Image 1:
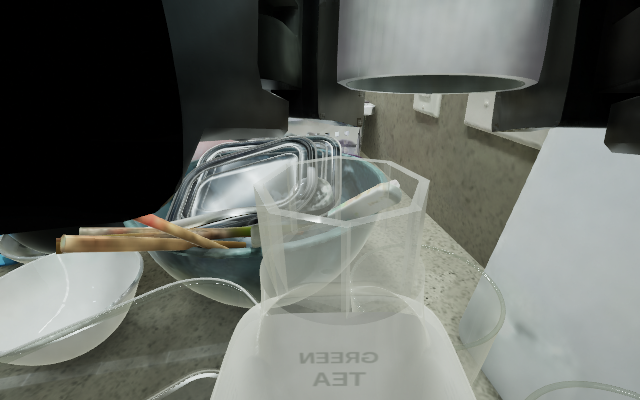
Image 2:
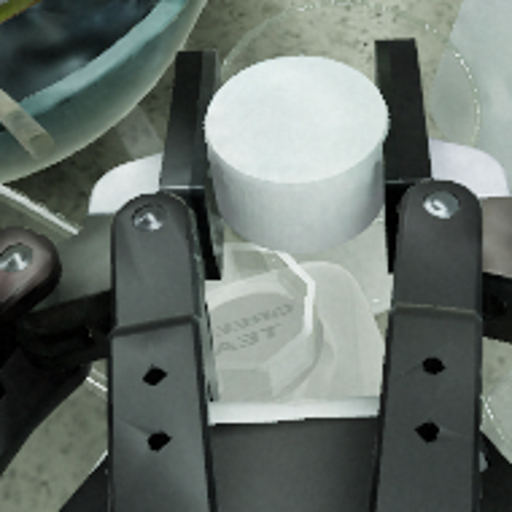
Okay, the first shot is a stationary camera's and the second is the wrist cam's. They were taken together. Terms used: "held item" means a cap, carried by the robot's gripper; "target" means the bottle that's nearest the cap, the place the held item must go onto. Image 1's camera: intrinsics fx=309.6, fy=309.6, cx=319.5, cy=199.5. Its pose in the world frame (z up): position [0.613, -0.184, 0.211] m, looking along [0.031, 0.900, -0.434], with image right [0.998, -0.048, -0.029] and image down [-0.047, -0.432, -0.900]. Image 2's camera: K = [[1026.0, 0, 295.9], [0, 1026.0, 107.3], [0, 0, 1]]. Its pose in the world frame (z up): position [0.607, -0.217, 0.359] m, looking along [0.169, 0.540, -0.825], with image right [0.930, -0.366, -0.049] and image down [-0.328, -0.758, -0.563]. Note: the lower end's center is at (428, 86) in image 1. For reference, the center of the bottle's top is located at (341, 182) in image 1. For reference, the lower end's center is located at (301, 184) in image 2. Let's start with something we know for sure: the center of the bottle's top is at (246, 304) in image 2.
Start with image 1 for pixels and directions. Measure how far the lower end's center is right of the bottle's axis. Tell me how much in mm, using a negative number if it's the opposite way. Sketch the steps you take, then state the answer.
Lower end at (428, 86), bottle at (341, 182)
Gap along the axis ≈ 11.2 mm
Pushed straight on, it lands at (420, 152)
Its miss has a component of 76.0 px right
Scale that way ≈ 6.32 px/mm
Offset = 76.0 / 6.32 = 12.0 mm
Answer: 12.0
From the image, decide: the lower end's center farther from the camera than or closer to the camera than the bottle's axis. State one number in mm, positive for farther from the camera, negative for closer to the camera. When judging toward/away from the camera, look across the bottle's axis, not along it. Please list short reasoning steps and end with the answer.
Image 1: lower end at (428, 86), bottle at (341, 182)
Image 2: lower end at (301, 184), bottle at (246, 304)
Let g be the gap along the axis, d the offset away from image 1's camera, and s the offset to the right in image 1
s ≈ 12.0 mm
In image 1 it looks 15.7 mm out along the axis: 0.92 g + 0.38 d - 0.06 s = 15.7
In image 2 it looks 17.7 mm out along the axis: 0.41 g + 0.91 d - 0.1 s = 17.7
Solving: g = 11.4 mm, d = 15.6 mm
Answer: 15.6
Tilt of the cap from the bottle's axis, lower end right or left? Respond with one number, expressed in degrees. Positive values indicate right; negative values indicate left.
-1
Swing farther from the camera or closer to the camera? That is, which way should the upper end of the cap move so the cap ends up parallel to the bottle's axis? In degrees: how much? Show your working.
If it were straight, the cap would be seen about 84° from end-on
It's seen about 96° from end-on
Its upper end leans 96 - 84 = 12° farther from the camera, so its lower end points closer to the camera
Answer: 12° closer
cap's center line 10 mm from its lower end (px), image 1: (435, 18)
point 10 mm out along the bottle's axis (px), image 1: (341, 110)
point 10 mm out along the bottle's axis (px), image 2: (240, 279)
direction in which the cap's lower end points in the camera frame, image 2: [0.05, 0.72, 0.69]
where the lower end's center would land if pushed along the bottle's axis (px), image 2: (303, 215)
